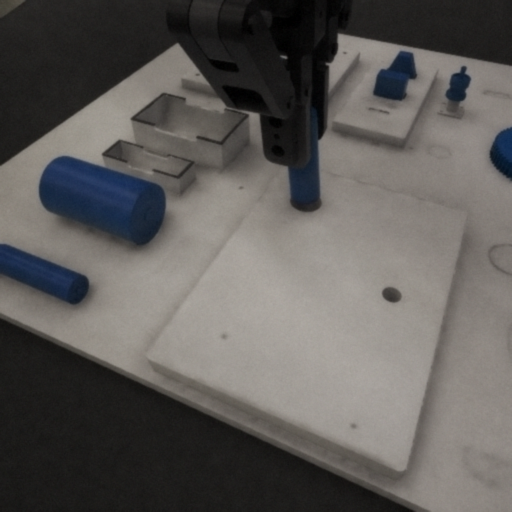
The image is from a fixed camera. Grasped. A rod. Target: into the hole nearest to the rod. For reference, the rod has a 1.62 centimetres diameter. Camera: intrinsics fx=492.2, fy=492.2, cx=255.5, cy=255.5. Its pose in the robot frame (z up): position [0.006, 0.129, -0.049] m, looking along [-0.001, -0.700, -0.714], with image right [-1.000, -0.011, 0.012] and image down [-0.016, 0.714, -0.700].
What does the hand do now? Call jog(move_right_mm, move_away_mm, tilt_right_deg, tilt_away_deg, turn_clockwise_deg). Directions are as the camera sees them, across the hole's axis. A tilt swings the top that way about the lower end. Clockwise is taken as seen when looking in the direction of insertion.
jog(0.6, -0.3, 7, 6, 0)
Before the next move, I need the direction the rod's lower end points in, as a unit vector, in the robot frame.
[-0.14, -0.08, -0.99]
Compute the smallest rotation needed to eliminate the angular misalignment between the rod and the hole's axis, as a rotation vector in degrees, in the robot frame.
[5, -8, 0]
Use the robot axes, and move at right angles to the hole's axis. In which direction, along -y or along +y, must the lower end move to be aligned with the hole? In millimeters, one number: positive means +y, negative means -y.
0.4
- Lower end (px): [305, 195]
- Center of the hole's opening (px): [306, 201]
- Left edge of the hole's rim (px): [290, 199]
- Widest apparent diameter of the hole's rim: 32 px
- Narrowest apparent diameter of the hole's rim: 20 px
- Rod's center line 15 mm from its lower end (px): [304, 174]
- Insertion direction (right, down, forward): [-0.01, 0.70, 0.71]
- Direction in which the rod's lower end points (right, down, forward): [0.12, 0.64, 0.76]
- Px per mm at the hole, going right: 1.8
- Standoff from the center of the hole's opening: 3.9 mm
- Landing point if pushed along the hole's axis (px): [304, 201]
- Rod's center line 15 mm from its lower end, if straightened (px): [307, 172]
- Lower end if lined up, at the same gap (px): [306, 195]
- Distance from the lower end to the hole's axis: 0.7 mm
